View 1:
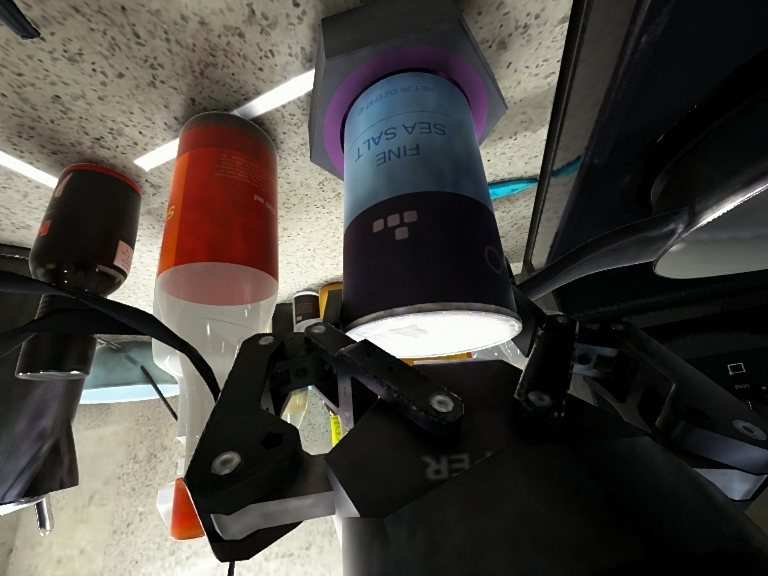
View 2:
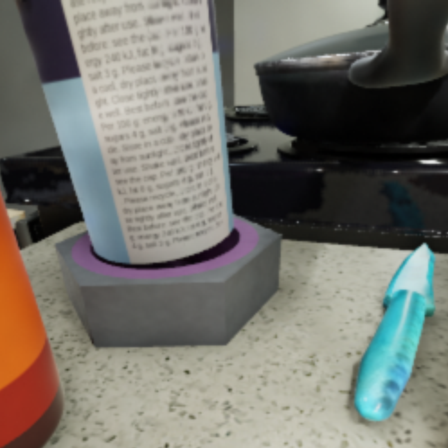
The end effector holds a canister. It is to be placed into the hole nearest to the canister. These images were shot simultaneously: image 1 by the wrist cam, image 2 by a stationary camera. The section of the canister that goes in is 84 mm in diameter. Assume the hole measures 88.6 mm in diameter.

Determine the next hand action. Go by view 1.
Tilt the canister's rear end 5° right and 2° away from the camera, pivoting on its leading end. Move the canister 1.9 mm away from the camera. Then guide it straight in.
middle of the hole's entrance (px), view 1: [405, 136]
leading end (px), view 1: [407, 138]
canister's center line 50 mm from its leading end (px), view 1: [414, 197]
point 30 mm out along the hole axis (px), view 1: [413, 170]
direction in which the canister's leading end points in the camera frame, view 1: [-0.05, -0.92, 0.40]
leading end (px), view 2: [163, 231]
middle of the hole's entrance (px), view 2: [165, 238]
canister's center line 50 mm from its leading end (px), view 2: [145, 140]
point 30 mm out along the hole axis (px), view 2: [160, 186]
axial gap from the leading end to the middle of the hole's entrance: 4.1 mm
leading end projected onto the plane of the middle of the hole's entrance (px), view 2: [163, 237]
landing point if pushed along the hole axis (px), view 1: [406, 133]
